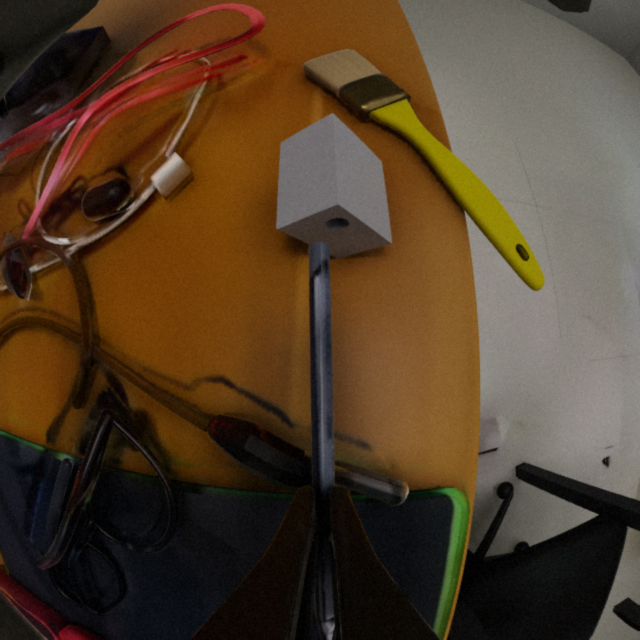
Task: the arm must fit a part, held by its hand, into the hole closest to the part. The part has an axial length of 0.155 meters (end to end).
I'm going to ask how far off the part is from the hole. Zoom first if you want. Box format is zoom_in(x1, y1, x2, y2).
zoom_in(230, 180, 380, 330)
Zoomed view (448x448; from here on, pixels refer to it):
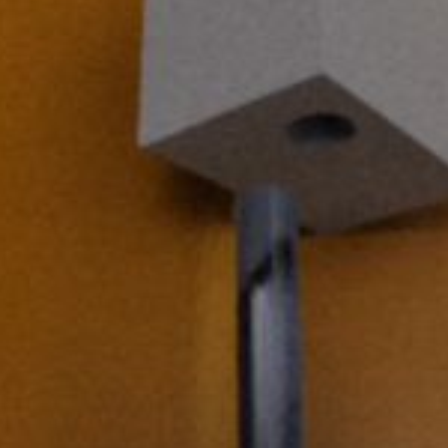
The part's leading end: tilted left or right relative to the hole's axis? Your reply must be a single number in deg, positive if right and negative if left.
0
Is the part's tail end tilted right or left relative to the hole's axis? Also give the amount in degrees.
0 degrees
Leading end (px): (265, 198)
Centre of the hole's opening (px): (321, 130)
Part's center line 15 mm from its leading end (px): (268, 323)
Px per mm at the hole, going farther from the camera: 3.9
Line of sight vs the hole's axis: 62 degrees
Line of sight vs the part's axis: 66 degrees
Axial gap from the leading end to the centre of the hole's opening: 9.8 mm
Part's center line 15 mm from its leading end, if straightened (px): (267, 323)
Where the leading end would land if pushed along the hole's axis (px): (264, 124)
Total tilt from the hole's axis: 0 degrees
